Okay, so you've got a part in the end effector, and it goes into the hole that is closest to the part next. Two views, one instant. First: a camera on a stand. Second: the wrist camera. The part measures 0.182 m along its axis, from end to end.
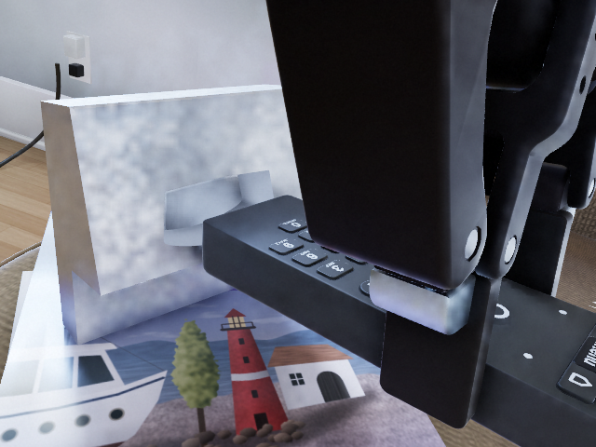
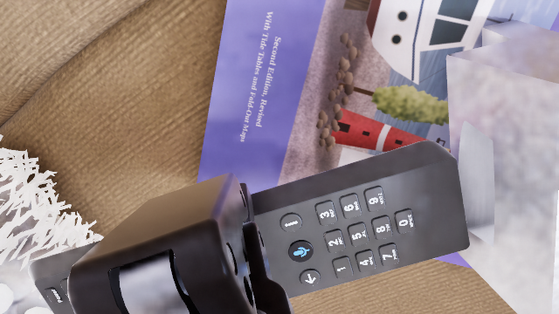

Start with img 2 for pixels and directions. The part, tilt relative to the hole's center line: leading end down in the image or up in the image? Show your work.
Leading end at [454, 191]
50 mm back along its center line: [337, 225]
If it were straight, that would be at [337, 221]
The difference has a component of 4.3 px down in the image
At about 2.48 px/mm, that's 4.3 / 2.48 = 1.7 mm
Its tail end leans asin(1.7 / 50) = 2° that way, so its leading end points up in the image
Final answer: up
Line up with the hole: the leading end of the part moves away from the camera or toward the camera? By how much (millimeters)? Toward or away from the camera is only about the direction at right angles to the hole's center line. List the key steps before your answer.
Img 2: leading end at [454, 191], hole at [475, 184]
Img 1: leading end at [245, 232], hole at [223, 209]
Let g be the gap along the axis, d the offset away from img 2's camera, and s the offset downward in img 2
s ≈ 0.5 mm
In img 2 it looks 8.5 mm out along the axis: 0.89 g + 0.46 d = 8.5
In img 1 it looks 5.0 mm across the axis (down is positive): 0.47 d - 0.88 s = 5.0
Solving: g = 3.6 mm, d = 11.6 mm
Final answer: toward, 11.6 mm
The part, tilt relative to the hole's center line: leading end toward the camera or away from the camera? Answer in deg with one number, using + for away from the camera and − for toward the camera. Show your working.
If it were straight, the part would be seen about 65° from end-on
It's seen about 74° from end-on
Its tail end leans 74 - 65 = 9° away from the camera, so its leading end points toward the camera
Final answer: -9
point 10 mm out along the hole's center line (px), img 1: [239, 215]
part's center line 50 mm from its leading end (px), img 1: [351, 282]
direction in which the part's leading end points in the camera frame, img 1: [-0.74, -0.30, 0.60]
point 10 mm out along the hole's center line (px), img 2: [451, 190]
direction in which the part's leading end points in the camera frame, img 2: [0.95, -0.29, -0.06]
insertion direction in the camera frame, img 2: [0.97, -0.23, 0.08]
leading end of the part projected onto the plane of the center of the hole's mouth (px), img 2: [462, 189]
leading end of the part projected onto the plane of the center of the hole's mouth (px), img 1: [239, 229]
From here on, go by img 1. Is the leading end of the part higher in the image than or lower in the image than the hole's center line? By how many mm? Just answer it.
lower, 4.8 mm
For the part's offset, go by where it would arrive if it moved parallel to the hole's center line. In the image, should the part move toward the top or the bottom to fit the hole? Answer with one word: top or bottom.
top
